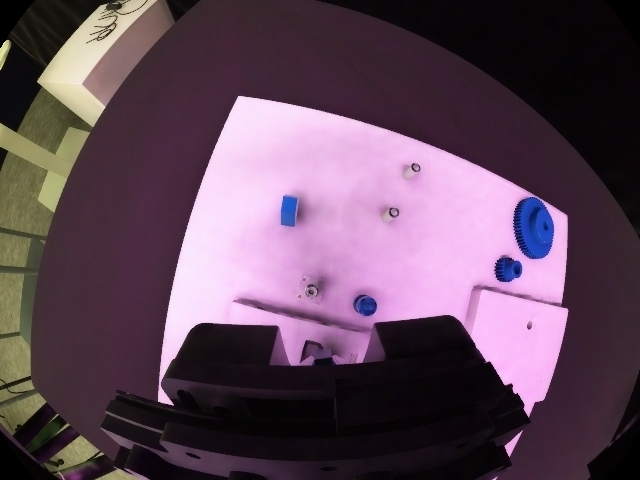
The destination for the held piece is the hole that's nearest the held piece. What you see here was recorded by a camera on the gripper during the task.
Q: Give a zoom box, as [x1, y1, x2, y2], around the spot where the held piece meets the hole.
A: [270, 310, 370, 410]
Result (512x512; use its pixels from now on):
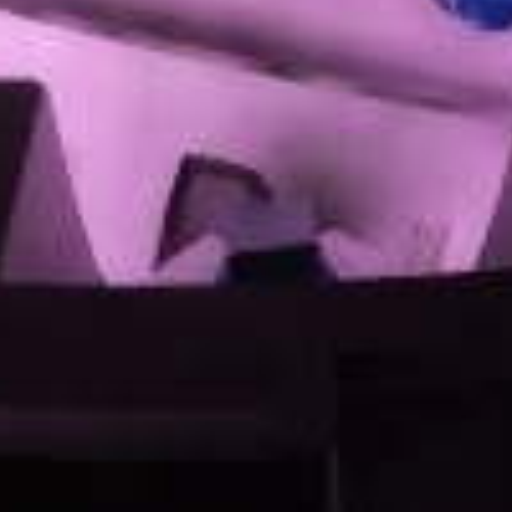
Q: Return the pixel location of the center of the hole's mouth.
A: [215, 241]
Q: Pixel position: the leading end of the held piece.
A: [273, 256]
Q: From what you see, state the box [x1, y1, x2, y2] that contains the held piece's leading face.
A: [235, 197, 308, 314]
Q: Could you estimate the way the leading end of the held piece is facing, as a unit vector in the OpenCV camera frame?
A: [-0.01, 0.12, 0.99]
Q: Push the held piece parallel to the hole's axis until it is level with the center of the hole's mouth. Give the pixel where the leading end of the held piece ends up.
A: [272, 252]
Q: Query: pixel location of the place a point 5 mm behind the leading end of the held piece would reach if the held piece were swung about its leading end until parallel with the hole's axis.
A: [276, 268]
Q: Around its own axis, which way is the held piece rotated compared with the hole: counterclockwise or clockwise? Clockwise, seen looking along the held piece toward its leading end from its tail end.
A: counterclockwise
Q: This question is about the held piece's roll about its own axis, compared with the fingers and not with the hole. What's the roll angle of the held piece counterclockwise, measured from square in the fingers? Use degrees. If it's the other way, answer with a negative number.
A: 6.5
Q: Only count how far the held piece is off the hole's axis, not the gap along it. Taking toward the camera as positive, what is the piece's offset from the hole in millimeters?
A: -3.2 mm
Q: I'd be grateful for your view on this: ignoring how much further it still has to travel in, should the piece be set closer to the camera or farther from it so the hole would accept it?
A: closer
